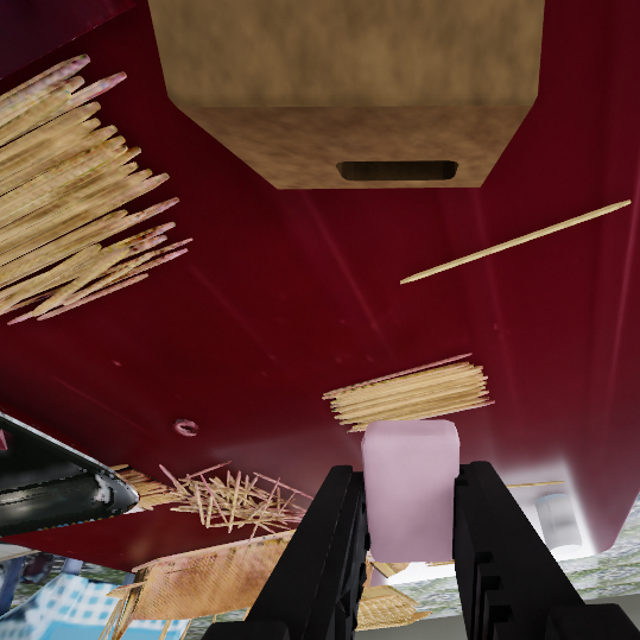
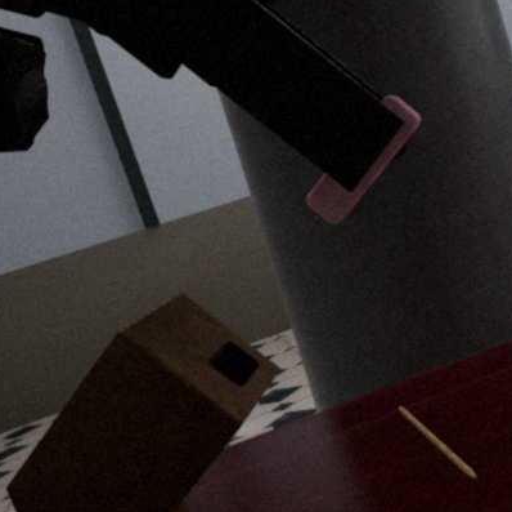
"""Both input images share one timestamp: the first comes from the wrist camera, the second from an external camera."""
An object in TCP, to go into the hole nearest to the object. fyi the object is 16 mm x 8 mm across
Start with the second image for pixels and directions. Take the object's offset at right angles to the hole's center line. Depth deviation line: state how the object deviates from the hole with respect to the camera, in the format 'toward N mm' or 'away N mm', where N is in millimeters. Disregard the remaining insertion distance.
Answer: away 1 mm
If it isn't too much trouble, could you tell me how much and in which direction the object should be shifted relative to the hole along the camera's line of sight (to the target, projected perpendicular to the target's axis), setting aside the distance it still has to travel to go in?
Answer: 1 mm toward the camera
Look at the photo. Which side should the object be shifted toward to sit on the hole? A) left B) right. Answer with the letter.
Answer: B
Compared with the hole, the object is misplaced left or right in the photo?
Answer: Left
